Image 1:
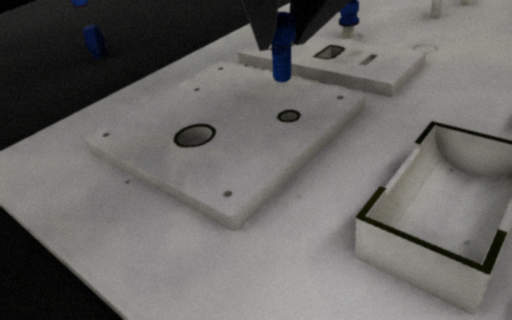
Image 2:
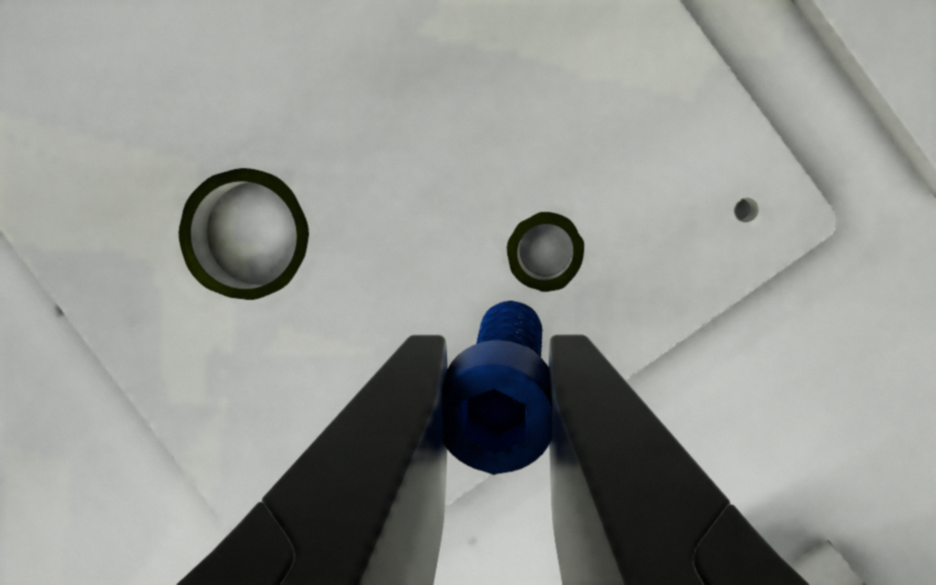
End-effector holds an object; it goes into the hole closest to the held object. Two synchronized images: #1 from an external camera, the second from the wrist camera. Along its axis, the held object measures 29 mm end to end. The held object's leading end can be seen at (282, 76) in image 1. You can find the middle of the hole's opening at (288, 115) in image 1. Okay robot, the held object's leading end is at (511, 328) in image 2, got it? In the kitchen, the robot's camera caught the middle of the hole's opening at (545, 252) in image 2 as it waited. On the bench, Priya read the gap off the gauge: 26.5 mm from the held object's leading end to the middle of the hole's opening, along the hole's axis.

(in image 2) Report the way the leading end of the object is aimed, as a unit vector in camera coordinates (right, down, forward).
[0.10, -0.32, 0.94]

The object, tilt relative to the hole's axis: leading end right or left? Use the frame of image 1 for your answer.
left

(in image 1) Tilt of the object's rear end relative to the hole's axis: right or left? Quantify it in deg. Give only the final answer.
right, 2°

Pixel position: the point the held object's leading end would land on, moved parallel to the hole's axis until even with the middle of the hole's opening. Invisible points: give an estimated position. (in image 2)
(519, 305)

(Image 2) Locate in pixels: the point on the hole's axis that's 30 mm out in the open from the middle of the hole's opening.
(541, 267)

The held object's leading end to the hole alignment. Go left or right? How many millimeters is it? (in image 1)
right, 1.7 mm

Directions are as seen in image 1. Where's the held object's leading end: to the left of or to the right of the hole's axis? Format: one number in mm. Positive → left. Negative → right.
1.7

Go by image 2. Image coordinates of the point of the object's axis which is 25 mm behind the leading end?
(497, 408)

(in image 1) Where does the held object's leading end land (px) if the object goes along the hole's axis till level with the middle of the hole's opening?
(286, 125)

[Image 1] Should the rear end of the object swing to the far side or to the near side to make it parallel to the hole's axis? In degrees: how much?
far side, 12°

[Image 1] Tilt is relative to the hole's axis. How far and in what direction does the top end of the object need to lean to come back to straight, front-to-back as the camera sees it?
12° away from the camera

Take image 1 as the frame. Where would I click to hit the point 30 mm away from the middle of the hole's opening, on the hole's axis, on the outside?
(284, 61)

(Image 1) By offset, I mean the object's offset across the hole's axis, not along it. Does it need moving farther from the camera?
Yes.

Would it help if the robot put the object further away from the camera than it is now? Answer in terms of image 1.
Yes
